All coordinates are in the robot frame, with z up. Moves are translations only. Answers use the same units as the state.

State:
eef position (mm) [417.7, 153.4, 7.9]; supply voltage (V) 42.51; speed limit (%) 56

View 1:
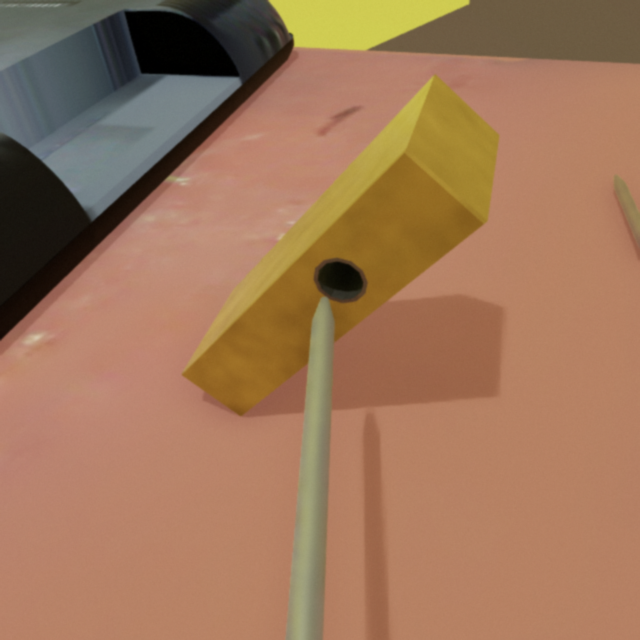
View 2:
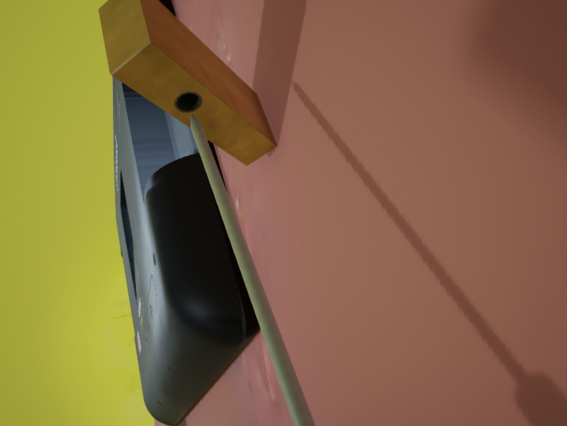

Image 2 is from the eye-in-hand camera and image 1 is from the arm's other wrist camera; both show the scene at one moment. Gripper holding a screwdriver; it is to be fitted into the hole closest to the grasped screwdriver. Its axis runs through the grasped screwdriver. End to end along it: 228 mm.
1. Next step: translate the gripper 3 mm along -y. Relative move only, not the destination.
[0.0, -3.0, 0.0]
